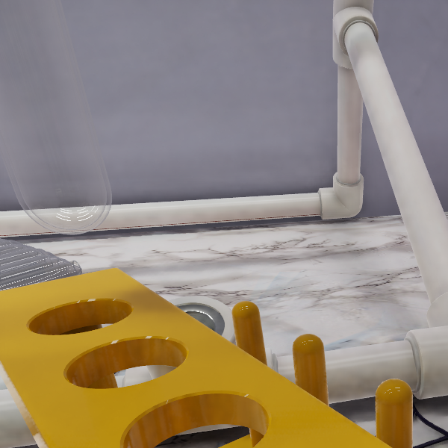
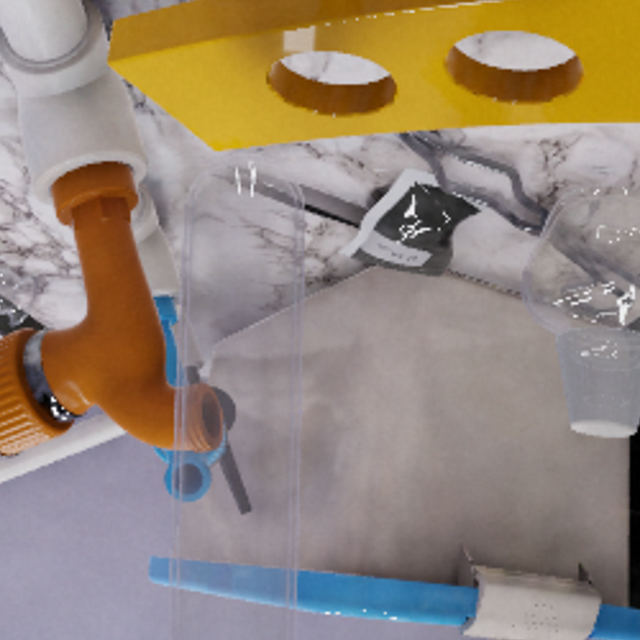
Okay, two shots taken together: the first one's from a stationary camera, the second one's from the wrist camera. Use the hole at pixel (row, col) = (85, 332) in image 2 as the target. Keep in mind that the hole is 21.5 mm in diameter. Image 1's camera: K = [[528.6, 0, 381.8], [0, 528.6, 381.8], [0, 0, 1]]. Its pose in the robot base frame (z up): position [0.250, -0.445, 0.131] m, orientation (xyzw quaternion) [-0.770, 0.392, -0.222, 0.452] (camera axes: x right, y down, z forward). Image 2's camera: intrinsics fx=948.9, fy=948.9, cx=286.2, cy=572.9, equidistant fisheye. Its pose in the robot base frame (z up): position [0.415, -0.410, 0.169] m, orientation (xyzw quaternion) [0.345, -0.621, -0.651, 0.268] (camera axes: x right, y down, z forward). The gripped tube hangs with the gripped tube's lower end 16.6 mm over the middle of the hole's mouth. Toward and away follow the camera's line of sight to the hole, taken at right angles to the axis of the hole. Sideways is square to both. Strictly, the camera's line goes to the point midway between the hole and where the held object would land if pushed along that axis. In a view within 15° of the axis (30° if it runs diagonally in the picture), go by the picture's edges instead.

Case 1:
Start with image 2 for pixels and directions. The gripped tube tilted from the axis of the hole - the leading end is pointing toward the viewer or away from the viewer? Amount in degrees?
away, 1 degree
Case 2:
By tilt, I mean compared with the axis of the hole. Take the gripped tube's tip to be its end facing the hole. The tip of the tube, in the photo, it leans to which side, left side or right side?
left
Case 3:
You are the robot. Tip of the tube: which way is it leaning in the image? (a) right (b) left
b
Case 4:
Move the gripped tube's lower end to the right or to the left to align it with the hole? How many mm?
right, 12.5 mm
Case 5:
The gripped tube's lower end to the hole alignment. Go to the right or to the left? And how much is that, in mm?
right, 12.5 mm
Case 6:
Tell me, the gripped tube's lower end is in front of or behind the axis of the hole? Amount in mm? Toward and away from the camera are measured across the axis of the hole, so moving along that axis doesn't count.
in front, 0.4 mm
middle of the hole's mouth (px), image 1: [81, 315]
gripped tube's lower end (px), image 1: [78, 232]
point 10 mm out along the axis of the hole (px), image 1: [69, 274]
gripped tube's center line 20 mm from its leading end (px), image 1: [49, 143]
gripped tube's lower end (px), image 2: [247, 158]
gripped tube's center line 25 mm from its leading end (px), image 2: [241, 299]
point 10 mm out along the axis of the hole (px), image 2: [326, 135]
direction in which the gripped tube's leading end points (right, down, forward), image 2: [0.02, -1.00, 0.01]
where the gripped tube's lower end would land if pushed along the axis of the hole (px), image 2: [259, 75]
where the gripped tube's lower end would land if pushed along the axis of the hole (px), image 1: [97, 297]
